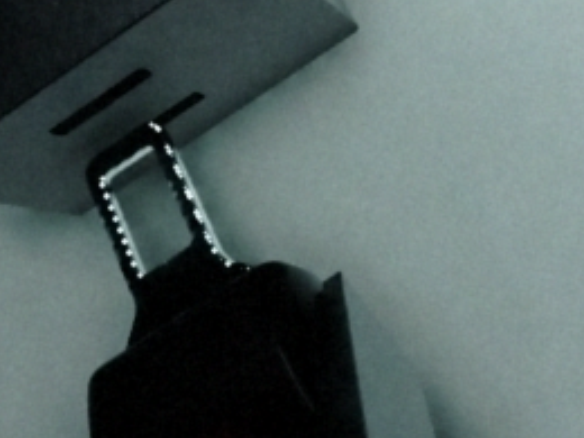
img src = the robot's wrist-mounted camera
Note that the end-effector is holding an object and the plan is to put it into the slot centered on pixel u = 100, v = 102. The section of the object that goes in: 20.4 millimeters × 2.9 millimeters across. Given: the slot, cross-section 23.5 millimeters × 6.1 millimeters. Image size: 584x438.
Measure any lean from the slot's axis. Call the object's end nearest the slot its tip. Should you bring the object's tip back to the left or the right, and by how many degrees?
The left, 2°
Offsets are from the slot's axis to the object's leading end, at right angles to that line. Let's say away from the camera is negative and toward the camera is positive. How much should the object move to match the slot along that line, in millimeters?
+15.8 mm
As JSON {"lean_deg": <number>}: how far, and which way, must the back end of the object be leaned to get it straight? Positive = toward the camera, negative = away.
{"lean_deg": -6}
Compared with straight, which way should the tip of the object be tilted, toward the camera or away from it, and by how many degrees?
Toward the camera, 6°
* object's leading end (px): [120, 141]
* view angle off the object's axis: 63°
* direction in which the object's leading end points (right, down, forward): [-0.40, -0.74, 0.53]
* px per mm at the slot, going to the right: 5.1
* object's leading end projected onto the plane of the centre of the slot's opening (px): [115, 129]
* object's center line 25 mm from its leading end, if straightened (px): [170, 247]
